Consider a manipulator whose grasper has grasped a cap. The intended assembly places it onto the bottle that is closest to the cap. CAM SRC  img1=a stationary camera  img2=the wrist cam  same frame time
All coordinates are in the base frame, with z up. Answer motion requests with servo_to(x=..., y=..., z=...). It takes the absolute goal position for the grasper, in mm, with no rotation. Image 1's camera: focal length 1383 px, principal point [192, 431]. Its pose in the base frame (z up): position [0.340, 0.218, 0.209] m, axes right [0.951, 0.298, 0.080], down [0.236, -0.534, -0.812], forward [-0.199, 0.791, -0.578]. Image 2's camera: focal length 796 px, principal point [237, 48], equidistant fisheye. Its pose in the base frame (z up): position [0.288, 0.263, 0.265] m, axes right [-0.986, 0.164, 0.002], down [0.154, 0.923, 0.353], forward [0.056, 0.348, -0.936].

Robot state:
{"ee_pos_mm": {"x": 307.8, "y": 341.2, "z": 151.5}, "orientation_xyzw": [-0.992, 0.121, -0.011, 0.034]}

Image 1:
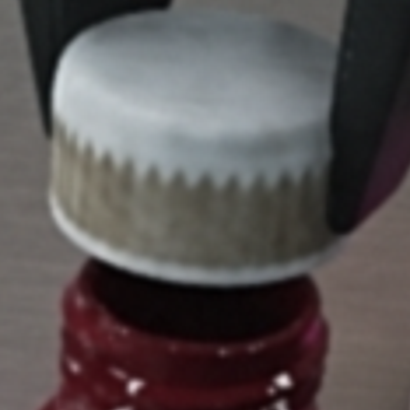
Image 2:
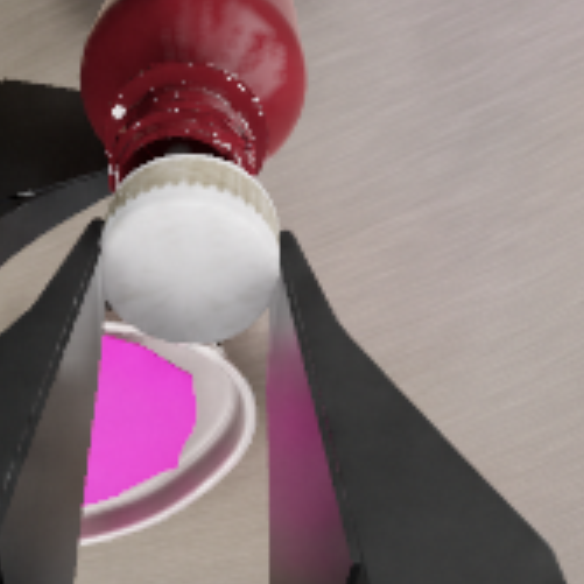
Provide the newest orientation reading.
[-0.992, 0.121, -0.011, 0.034]
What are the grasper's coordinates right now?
{"x": 307.8, "y": 341.2, "z": 151.5}
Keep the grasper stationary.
servo_to(x=307.8, y=341.2, z=151.5)
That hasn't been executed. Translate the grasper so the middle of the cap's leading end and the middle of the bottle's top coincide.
servo_to(x=309.4, y=336.2, z=145.8)
